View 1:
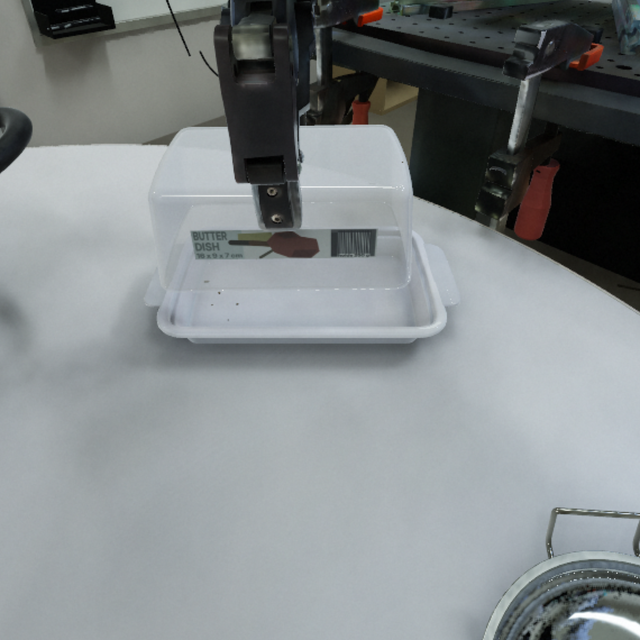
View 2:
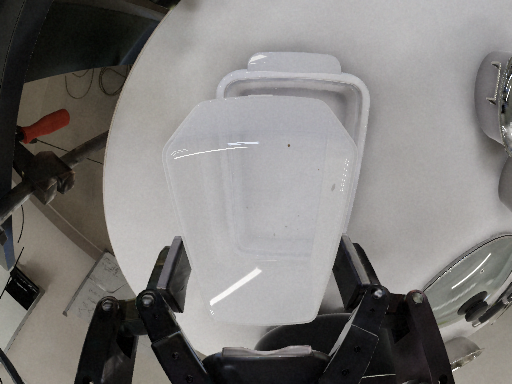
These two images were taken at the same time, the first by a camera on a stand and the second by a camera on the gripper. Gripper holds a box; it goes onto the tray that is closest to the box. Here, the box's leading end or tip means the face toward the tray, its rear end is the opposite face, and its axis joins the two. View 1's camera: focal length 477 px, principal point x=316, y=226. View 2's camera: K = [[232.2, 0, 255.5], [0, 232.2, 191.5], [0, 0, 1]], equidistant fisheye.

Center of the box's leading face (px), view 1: x=288, y=241
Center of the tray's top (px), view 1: x=303, y=271
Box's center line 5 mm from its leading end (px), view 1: x=287, y=235
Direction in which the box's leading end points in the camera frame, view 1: [0.01, 0.79, 0.62]
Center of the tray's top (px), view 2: x=291, y=184
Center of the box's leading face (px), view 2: x=262, y=201
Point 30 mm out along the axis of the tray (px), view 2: x=292, y=208
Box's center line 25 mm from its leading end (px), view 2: x=262, y=223
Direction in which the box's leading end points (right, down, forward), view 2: [0.03, -0.52, 0.86]
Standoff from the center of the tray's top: 7.5 mm
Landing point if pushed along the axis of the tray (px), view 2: x=263, y=195
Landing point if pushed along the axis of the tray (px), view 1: x=288, y=251
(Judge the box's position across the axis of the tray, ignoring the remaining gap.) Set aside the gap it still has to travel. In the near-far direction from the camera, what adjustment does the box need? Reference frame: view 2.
Move it nearer the camera.
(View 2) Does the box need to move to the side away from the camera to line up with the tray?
No
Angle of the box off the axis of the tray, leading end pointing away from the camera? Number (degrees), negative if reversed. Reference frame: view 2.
-1
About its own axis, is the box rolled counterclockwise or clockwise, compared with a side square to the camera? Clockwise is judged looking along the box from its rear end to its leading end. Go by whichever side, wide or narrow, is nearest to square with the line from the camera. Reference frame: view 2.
Counterclockwise
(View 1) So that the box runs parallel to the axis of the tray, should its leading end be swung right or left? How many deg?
1° left
